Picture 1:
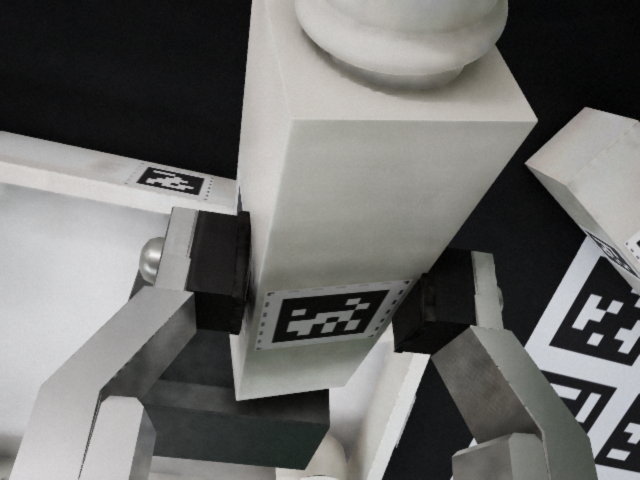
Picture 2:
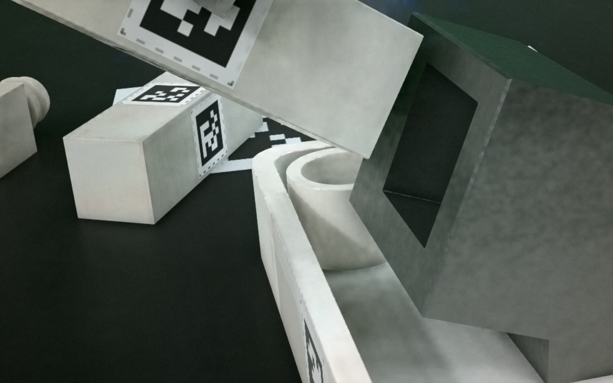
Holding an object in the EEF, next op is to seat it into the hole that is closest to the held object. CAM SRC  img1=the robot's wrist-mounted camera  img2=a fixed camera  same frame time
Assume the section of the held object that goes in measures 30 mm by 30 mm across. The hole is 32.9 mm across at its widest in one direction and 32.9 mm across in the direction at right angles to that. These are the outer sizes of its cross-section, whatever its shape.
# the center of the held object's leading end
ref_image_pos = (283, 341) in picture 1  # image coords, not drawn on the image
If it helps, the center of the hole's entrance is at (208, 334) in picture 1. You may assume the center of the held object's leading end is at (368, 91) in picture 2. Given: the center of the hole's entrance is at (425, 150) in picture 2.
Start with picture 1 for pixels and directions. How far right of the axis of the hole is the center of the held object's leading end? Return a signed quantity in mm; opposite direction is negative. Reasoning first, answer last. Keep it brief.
Leading end at (283, 341), hole at (208, 334)
Gap along the axis ≈ 9.5 mm
Pushed straight in, it lands at (277, 359)
Its miss has a component of 72.7 px right
Scale that way ≈ 3.39 px/mm
Offset = 72.7 / 3.39 = 21.4 mm
Answer: +21.4
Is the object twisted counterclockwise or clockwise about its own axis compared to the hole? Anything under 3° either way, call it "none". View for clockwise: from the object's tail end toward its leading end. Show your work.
Across its leading end, its midline runs from (230, 347) to (334, 336)
Matched to the hole, that would run from (230, 335) to (335, 347)
So it's rolled about 13° counterclockwise
Answer: counterclockwise
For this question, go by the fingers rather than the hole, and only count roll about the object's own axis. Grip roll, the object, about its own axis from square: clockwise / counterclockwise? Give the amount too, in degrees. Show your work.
Across its leading end, its midline runs from (230, 347) to (334, 336)
Square in the fingers, that would run from (230, 335) to (335, 347)
So it's rolled about 13° counterclockwise
Answer: 13° counterclockwise
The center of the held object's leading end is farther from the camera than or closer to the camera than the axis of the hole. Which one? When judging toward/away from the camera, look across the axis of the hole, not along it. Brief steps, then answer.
Picture 1: leading end at (283, 341), hole at (208, 334)
Picture 2: leading end at (368, 91), hole at (425, 150)
Let g be the gap along the axis, d the offset away from picture 1's camera, and s the offset to the right in picture 1
s ≈ 21.5 mm
In picture 1 it looks 1.2 mm out along the axis: 0.57 g + 0.82 d - 0.1 s = 1.2
In picture 2 it looks 16.2 mm out along the axis: 0.92 g + 0.15 d + 0.37 s = 16.2
Solving: g = 9.4 mm, d = -2.4 mm
Answer: closer
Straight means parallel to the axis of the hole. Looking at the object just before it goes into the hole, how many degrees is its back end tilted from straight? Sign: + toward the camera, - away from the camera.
+12°
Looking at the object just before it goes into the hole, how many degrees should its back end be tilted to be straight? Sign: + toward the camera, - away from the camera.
-12°
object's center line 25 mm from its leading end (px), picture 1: (297, 301)
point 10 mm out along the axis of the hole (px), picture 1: (212, 314)
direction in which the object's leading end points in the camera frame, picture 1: [-0.19, 0.55, 0.82]
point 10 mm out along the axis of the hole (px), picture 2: (384, 141)
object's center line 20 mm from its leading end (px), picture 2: (296, 56)
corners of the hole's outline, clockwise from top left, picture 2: (426, 61), (478, 102), (424, 249), (382, 190)
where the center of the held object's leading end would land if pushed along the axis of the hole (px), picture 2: (405, 100)
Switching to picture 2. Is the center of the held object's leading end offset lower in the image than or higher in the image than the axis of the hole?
higher
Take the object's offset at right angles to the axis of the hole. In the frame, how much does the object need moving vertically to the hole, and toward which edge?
10.0 mm, toward the bottom edge
